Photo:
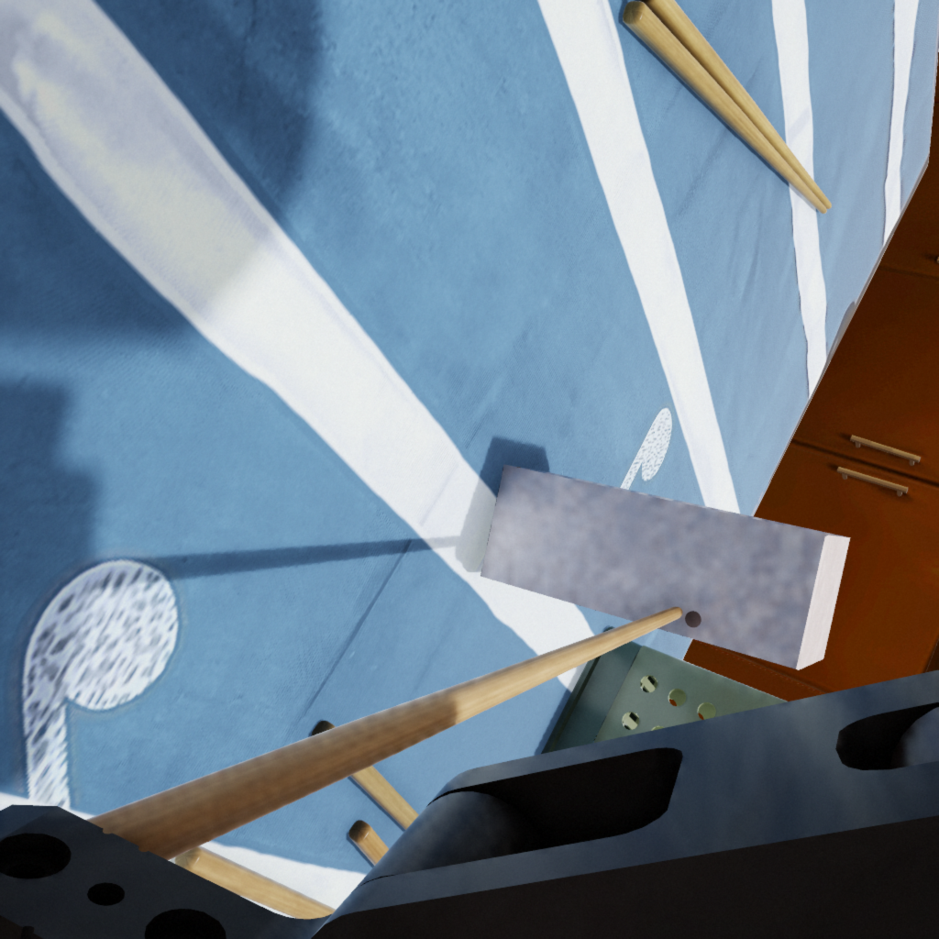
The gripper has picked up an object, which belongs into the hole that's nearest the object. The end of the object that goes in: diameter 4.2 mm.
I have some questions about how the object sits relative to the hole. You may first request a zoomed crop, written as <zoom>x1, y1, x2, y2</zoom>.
<zoom>630, 570, 730, 670</zoom>
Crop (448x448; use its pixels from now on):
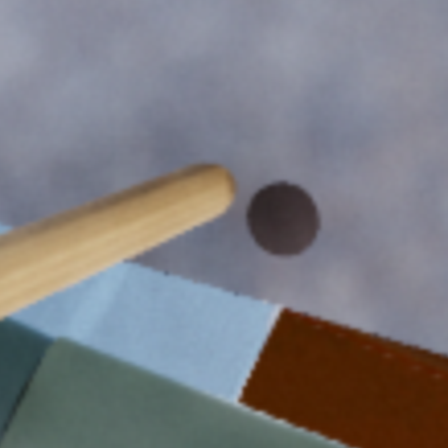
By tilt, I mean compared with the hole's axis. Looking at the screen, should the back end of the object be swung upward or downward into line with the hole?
upward
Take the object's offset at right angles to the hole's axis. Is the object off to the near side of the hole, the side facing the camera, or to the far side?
far
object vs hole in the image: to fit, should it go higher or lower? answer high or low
low
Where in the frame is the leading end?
(218, 184)
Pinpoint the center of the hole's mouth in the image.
(283, 219)
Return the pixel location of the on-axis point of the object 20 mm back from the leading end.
(121, 224)
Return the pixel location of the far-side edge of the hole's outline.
(247, 224)
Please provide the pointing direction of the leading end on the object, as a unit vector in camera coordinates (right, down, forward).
[0.50, 0.00, 0.86]
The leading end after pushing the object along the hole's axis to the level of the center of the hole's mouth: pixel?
(223, 183)
